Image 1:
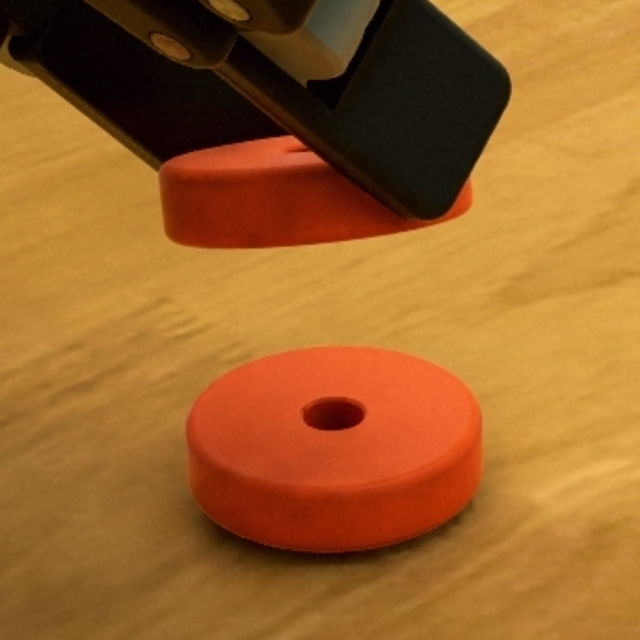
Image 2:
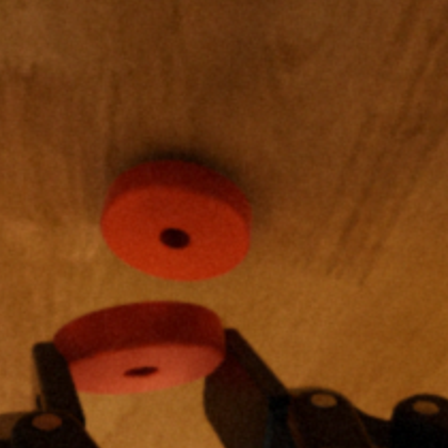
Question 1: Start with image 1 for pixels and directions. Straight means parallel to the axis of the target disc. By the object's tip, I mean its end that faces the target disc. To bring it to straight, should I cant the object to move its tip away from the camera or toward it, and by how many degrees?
Tip away from the camera, 20°
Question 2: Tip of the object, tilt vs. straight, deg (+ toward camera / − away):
20°
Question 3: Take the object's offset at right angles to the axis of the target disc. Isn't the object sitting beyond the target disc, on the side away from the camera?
No
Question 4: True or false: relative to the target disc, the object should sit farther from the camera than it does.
True
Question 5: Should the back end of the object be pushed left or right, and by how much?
Right, 4°
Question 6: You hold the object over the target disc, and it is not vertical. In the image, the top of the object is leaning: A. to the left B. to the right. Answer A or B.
A
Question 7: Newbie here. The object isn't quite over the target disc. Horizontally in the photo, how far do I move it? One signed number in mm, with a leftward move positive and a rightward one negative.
-1 mm
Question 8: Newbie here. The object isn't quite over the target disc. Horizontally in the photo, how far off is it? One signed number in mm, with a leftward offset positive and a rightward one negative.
+1 mm
